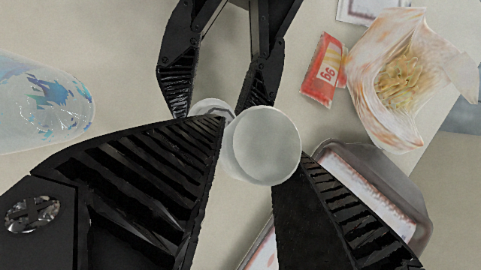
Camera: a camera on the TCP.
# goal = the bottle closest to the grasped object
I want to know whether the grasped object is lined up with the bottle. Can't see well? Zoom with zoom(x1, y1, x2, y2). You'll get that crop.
zoom(180, 70, 310, 200)
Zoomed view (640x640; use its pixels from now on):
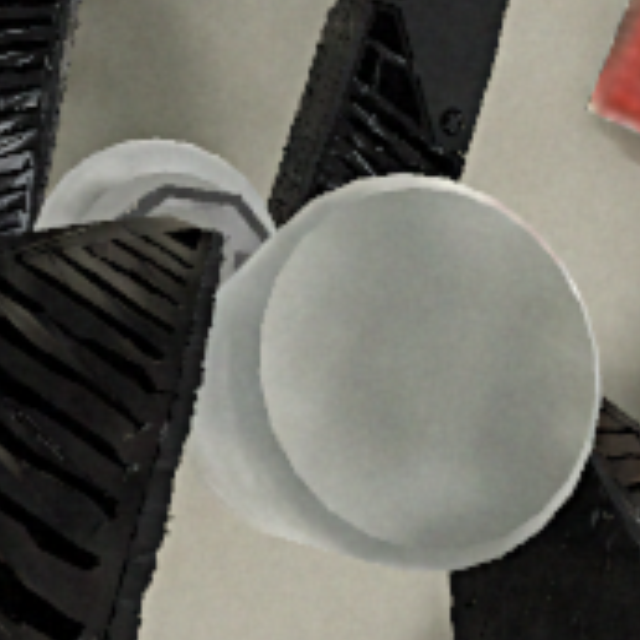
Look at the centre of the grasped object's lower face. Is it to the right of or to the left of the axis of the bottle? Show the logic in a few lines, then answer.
Leading end at (313, 396), bottle at (192, 278)
Gap along the axis ≈ 17.9 mm
Pushed straight on, it lands at (271, 366)
Its miss has a component of 77.9 px right
Scale that way ≈ 8.71 px/mm
Offset = 77.9 / 8.71 = 8.9 mm
Answer: Right
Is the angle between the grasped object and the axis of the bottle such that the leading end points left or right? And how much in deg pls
3° left
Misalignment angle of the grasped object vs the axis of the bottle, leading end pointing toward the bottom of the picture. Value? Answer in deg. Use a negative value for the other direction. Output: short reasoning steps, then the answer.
Leading end at (313, 396)
20 mm back along its center line: (398, 373)
If it were straight, that would be at (388, 449)
The difference has a component of 73.4 px toward the top of the picture
At about 13.45 px/mm, that's 73.4 / 13.45 = 5.5 mm
Its tail end leans asin(5.5 / 20) = 16° that way, so its leading end points toward the bottom of the picture
Answer: 16
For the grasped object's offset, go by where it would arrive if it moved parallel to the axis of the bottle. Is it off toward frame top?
No
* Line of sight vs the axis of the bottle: 8°
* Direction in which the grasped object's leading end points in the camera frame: [-0.29, 0.17, 0.94]
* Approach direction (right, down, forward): [-0.25, -0.11, 0.96]
